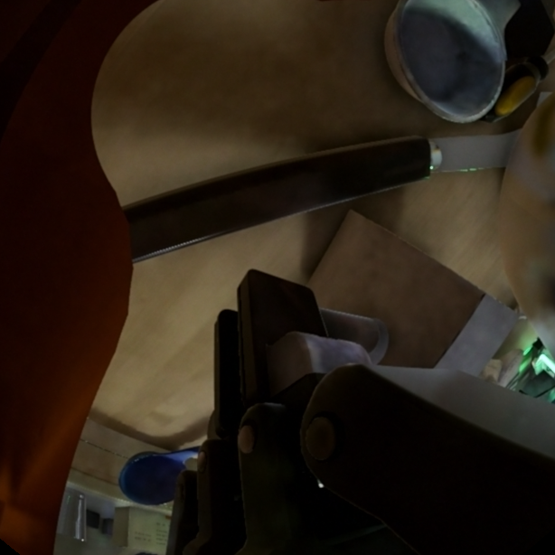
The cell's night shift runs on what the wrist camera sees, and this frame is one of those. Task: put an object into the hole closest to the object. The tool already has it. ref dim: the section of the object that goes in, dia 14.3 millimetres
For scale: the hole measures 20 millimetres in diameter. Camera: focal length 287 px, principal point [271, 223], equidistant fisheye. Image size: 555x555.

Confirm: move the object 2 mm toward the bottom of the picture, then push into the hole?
Not yet. Swing the object's rear end 4.9 deg toward the top of the picture and 5.7 deg to the far side, pivoting on its leading end. Then make that move, and slide it straight in.
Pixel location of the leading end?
[365, 336]
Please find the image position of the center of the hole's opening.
[368, 343]
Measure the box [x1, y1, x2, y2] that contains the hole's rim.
[350, 318, 388, 368]
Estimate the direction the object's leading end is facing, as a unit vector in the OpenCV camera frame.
[0.85, 0.33, 0.42]
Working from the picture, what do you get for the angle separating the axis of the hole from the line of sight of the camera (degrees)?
45.7
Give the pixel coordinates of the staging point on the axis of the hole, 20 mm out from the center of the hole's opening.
[328, 333]
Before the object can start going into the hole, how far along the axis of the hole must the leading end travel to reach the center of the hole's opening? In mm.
2 mm
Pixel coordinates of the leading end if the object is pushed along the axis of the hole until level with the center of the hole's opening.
[370, 337]
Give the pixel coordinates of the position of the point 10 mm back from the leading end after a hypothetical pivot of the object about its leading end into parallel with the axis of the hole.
[346, 331]
